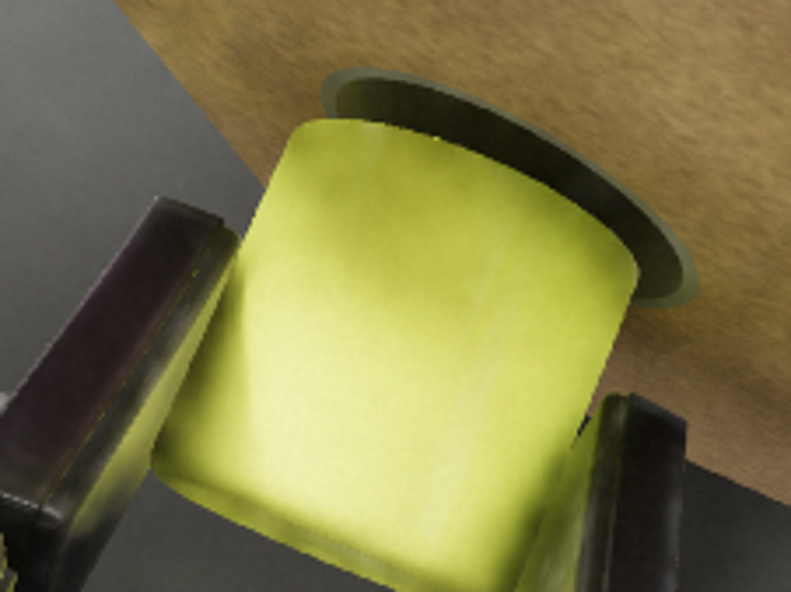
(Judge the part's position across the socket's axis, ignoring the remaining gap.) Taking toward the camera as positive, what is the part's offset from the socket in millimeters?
-2.4 mm
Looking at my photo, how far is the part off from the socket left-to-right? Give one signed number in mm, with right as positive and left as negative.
-2.3 mm
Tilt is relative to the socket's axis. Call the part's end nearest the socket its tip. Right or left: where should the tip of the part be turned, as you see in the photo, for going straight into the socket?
right
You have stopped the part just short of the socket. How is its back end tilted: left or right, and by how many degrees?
Right, 7°
